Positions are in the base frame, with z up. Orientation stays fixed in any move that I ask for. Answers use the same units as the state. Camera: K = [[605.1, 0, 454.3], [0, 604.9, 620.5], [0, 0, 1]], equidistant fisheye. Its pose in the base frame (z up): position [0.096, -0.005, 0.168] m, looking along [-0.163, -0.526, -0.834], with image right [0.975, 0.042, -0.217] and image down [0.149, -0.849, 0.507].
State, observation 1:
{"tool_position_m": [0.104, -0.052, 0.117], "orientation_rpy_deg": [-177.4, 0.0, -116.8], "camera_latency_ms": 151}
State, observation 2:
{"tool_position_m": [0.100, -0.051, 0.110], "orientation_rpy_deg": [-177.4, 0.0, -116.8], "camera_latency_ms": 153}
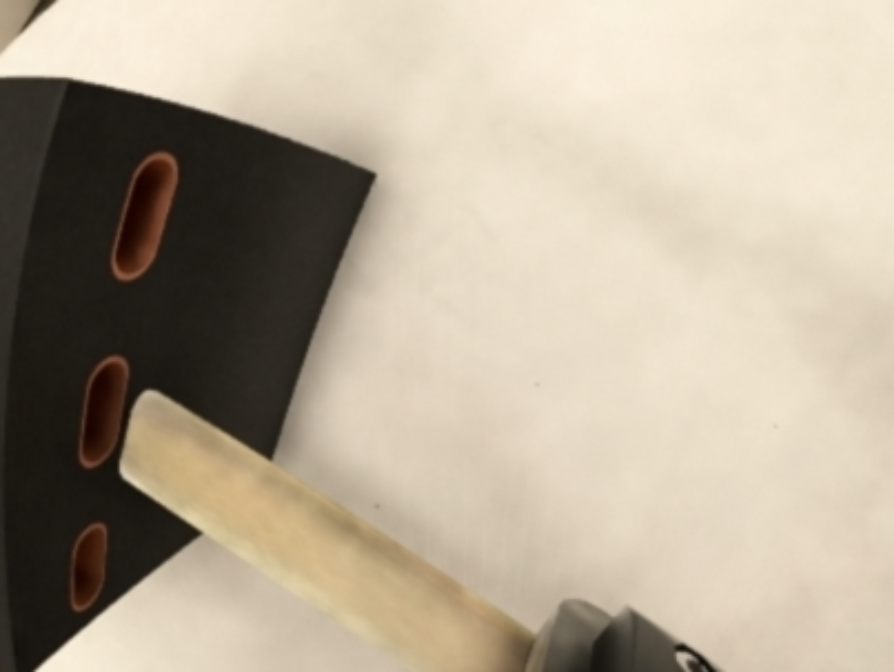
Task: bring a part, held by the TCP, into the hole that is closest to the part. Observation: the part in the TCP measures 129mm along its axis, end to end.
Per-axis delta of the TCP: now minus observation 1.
[-0.004, 0.001, -0.007]
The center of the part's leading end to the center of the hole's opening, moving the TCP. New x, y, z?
[0.091, -0.049, 0.107]
